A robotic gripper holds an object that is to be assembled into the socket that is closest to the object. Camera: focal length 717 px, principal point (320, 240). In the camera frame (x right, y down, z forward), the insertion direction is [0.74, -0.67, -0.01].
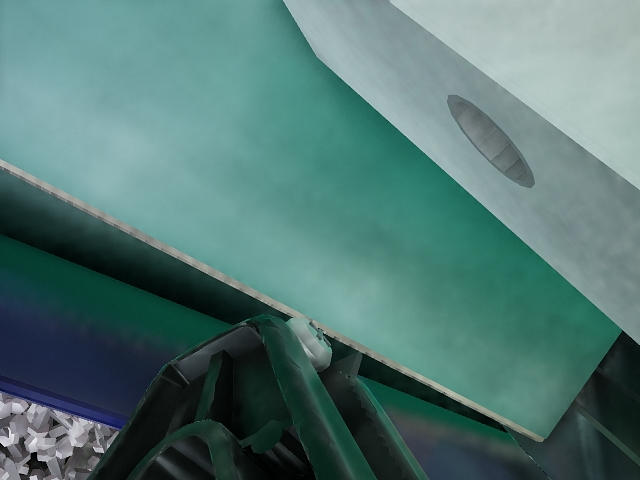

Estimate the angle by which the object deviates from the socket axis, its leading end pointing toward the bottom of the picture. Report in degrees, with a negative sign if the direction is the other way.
+3

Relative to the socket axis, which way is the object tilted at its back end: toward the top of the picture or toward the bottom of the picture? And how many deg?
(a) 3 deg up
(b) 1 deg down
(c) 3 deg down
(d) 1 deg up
a

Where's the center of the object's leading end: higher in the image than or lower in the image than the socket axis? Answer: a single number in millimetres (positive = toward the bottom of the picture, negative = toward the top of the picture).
+3

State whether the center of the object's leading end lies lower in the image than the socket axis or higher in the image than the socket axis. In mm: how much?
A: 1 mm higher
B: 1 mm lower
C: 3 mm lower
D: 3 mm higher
C

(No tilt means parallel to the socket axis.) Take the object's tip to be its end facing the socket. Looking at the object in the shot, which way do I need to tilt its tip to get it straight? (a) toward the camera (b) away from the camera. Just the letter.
b

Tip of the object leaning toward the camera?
Yes
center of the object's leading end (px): (320, 333)
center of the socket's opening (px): (489, 141)
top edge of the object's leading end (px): (301, 309)
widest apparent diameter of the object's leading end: 61 px
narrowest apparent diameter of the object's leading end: 11 px
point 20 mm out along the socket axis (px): (336, 279)
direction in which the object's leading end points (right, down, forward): [0.77, -0.64, -0.10]
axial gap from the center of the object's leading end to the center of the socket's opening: 25 mm
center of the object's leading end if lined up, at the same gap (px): (301, 311)
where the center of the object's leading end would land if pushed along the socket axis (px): (509, 163)
